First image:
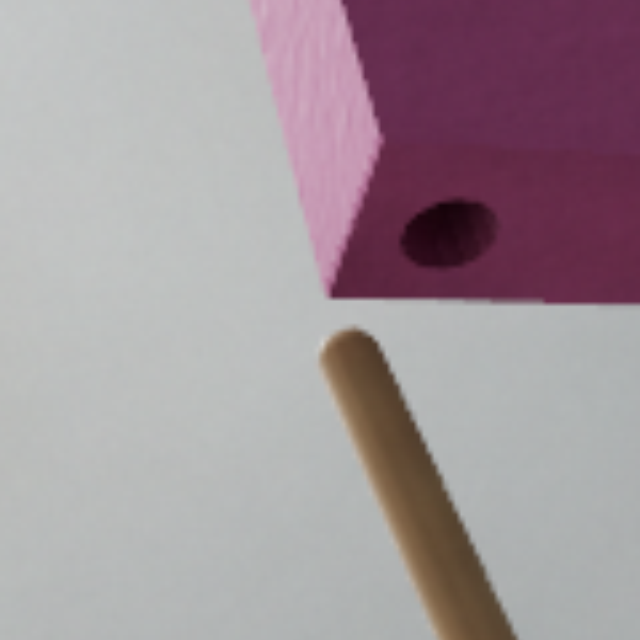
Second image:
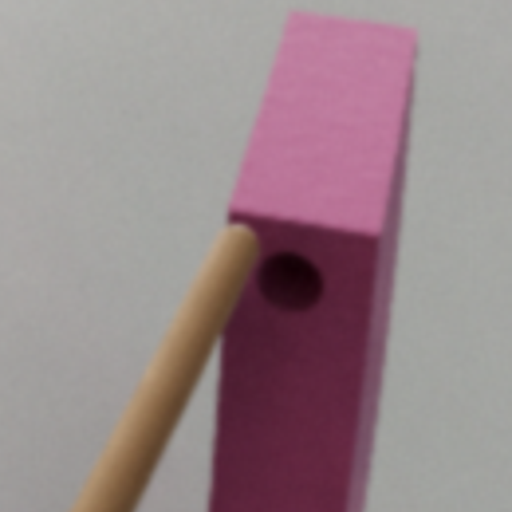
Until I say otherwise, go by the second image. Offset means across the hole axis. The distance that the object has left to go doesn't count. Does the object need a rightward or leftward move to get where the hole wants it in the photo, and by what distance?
Rightward, 5.0 mm
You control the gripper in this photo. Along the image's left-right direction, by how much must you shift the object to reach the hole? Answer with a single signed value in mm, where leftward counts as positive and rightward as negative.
-5.0 mm
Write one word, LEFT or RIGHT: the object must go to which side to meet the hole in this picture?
RIGHT
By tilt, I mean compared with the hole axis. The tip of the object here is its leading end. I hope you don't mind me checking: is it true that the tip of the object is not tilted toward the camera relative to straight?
No
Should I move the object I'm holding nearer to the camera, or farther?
I should move it farther.
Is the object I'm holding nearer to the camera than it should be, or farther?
It's nearer than it should be.
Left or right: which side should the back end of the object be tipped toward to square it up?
Right
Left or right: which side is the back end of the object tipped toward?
Left
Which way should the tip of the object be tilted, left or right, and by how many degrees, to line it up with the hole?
Left, 7 degrees
